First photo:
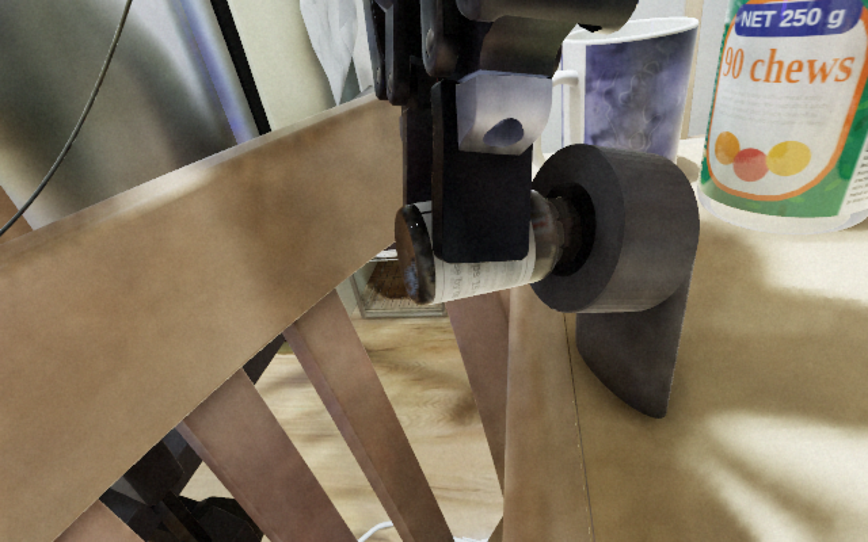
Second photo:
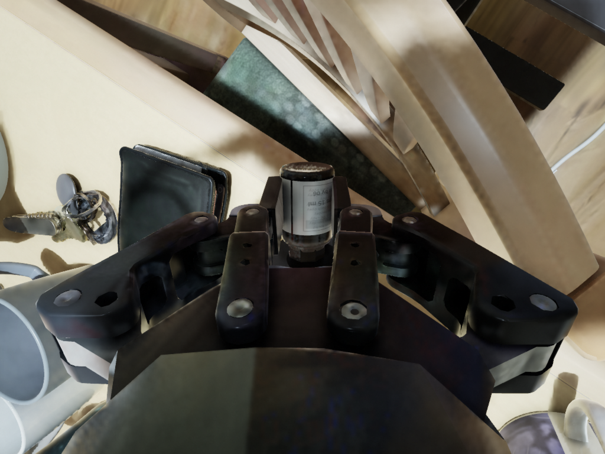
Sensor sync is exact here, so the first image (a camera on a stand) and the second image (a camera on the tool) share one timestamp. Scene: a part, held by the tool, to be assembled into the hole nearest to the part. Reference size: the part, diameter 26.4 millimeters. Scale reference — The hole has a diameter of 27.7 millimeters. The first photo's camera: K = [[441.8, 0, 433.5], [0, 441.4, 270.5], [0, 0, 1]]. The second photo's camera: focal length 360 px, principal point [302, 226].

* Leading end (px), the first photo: [562, 229]
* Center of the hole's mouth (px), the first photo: [563, 229]
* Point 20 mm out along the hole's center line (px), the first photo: [502, 226]
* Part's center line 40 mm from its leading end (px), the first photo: [427, 253]
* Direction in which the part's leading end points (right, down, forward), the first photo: [0.95, -0.18, 0.26]
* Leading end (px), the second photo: [306, 253]
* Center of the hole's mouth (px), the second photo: [312, 256]
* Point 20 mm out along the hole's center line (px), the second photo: [310, 225]
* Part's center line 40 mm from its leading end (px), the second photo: [306, 179]
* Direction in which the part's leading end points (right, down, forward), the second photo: [0.00, 0.93, 0.38]
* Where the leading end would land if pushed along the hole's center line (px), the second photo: [306, 257]
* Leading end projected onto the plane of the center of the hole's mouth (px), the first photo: [569, 229]
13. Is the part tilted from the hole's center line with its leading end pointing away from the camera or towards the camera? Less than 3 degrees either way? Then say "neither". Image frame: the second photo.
Towards
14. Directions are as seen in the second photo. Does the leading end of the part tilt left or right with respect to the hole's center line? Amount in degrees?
Left, 4 degrees
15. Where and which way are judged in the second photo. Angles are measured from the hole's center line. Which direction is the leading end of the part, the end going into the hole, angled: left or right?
left
